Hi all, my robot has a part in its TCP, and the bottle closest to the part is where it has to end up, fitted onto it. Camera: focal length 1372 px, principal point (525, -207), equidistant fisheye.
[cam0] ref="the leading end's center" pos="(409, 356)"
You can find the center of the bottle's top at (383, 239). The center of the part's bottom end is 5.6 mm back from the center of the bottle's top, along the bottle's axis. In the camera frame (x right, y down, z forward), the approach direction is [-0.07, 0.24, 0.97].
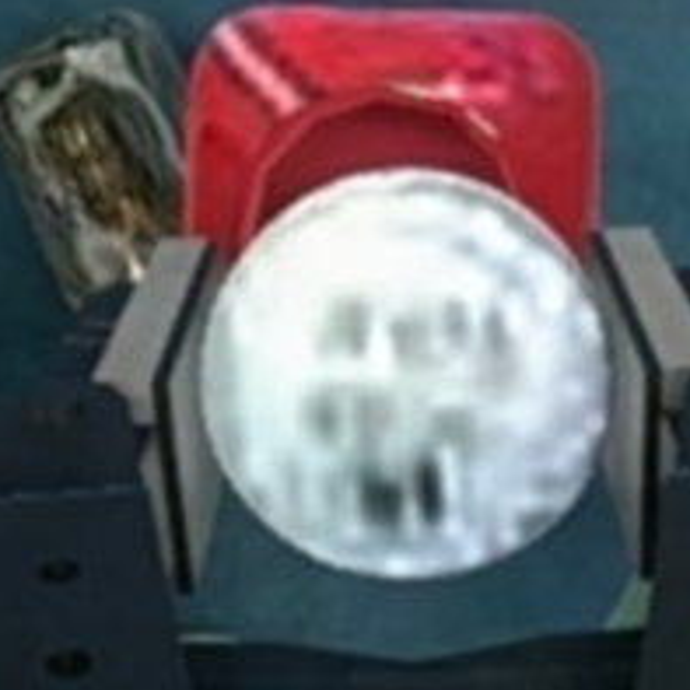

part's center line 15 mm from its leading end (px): (408, 386)
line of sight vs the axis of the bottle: 5.1 deg
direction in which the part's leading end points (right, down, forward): [-0.07, 0.22, 0.97]
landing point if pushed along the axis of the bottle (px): (410, 348)
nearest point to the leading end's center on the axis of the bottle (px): (381, 244)

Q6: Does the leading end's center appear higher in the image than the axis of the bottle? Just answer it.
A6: no

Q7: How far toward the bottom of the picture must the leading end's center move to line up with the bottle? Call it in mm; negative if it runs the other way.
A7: -12.1
